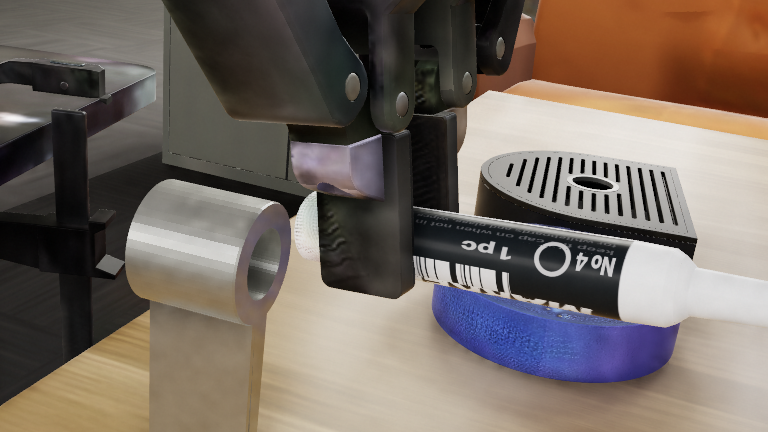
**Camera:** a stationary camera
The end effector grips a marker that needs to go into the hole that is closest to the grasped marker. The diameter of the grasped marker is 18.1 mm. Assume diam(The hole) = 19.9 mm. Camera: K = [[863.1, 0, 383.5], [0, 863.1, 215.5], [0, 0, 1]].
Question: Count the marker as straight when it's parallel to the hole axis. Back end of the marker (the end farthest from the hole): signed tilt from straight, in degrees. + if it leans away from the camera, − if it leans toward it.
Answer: -14.5°
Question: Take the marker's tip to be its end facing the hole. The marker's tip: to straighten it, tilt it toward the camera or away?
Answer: Toward, by 14.5°.
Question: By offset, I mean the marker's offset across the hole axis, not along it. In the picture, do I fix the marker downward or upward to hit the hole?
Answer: Fix it downward in the picture.
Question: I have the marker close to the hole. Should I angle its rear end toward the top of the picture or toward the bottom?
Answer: Bottom
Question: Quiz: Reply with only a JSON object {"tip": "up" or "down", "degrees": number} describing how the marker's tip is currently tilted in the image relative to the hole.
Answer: {"tip": "down", "degrees": 1.9}
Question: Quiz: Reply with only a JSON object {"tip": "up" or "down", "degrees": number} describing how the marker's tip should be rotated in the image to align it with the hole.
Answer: {"tip": "up", "degrees": 1.9}
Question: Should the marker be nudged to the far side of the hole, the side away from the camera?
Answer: Yes
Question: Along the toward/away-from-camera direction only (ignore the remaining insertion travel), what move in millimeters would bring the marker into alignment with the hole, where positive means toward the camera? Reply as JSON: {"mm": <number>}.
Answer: {"mm": -8.5}
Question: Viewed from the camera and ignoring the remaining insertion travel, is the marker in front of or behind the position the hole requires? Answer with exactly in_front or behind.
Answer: in_front
